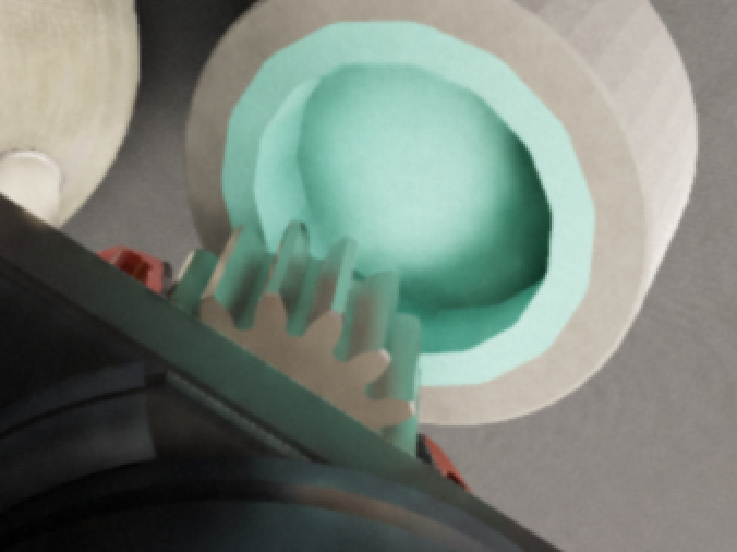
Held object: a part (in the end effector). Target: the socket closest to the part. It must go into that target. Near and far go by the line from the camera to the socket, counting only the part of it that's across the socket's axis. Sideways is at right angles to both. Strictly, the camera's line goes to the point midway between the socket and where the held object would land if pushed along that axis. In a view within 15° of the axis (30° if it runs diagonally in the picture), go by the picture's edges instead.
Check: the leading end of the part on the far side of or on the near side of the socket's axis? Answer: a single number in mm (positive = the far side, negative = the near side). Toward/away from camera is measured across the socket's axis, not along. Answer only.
+25
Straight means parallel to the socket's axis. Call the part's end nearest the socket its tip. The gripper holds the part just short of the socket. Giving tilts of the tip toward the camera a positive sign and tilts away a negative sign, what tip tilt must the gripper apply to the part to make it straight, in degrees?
+16°
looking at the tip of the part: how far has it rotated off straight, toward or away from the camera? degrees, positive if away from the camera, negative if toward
+16°
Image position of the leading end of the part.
(288, 343)
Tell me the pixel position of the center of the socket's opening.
(394, 216)
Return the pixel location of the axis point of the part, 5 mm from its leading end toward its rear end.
(284, 358)
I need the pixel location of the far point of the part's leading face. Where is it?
(217, 430)
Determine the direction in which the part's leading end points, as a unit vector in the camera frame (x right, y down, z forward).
[0.14, -0.42, 0.90]
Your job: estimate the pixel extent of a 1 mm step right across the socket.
6.6
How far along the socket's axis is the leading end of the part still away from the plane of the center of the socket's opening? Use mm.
10 mm
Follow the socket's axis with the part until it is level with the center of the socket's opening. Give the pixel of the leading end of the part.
(315, 314)
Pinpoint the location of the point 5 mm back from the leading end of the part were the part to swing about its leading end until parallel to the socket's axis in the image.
(273, 359)
